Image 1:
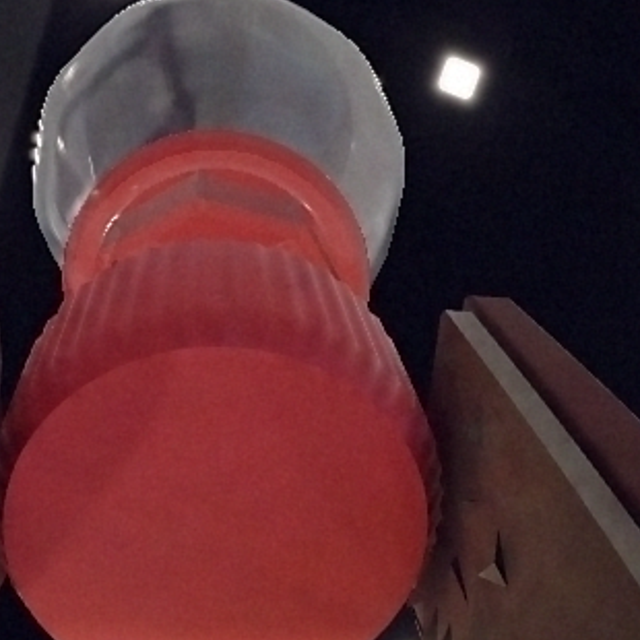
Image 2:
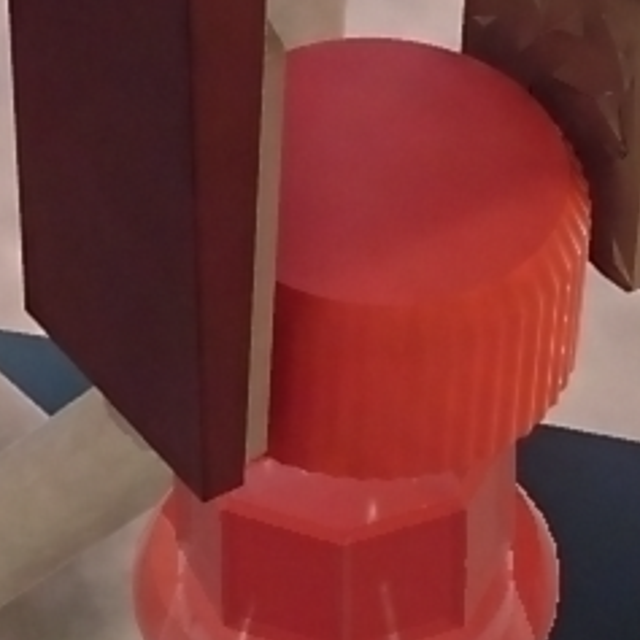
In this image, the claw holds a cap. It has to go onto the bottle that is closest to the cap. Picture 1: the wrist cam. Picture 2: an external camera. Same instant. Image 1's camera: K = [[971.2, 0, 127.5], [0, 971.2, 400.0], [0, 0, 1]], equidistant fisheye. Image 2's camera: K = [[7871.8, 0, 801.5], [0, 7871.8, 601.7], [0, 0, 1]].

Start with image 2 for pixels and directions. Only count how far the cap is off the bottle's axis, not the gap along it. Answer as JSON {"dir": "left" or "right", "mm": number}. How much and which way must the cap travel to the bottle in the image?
{"dir": "left", "mm": 2}
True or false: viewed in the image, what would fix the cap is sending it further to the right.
False
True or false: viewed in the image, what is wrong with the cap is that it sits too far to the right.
True
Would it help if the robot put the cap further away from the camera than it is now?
Yes
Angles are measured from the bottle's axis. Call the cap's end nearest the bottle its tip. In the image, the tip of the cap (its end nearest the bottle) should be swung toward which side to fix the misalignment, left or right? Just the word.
right
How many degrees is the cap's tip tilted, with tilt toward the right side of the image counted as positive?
-3°
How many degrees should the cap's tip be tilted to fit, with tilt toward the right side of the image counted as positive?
3°
